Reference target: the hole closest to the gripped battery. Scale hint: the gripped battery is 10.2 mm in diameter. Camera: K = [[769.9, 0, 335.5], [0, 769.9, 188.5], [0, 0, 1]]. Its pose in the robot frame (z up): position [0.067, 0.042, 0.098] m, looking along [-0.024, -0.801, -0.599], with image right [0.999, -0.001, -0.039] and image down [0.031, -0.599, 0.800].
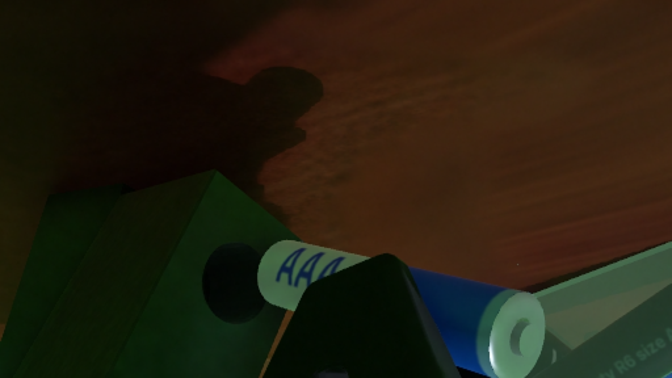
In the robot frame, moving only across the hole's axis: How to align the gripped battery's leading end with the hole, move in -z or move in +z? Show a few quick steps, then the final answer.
Move down in the image ≈ 0.9 mm, along [0.13, -0.51, 0.85]
Move away from the camera ≈ -4.7 mm, along [0.70, -0.56, -0.44]
z: 0.9 × 0.85 + -4.7 × -0.44 = 2.8 mm
Answer: +z

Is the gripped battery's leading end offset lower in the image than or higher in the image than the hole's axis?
Higher

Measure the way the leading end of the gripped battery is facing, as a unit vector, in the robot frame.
[-0.67, -0.55, -0.49]

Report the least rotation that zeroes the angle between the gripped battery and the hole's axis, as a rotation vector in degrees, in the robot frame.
[-10, 9, 3]

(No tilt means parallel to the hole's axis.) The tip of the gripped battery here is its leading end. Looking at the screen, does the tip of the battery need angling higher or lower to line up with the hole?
Lower

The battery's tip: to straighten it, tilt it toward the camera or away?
Toward, by 3°.

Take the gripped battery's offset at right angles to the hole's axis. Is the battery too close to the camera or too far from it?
Too far

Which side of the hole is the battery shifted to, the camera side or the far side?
The far side, 4.7 mm.

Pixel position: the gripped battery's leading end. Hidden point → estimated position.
(283, 272)

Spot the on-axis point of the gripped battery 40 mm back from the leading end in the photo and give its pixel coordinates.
(490, 329)

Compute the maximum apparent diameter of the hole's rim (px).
83 px

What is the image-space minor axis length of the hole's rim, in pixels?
67 px

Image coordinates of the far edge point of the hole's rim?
(268, 279)

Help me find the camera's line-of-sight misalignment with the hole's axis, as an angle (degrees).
36°

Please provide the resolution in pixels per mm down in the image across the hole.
6.5

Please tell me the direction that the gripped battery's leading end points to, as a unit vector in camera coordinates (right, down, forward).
[-0.65, -0.08, 0.76]

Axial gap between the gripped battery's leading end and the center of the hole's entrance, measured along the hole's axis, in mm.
5.7 mm

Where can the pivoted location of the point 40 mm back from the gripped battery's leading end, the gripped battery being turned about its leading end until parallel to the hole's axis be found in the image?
(500, 250)

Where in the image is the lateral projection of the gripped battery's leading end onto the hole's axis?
(259, 280)

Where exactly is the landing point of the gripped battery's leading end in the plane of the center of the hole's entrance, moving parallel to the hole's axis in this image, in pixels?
(260, 274)
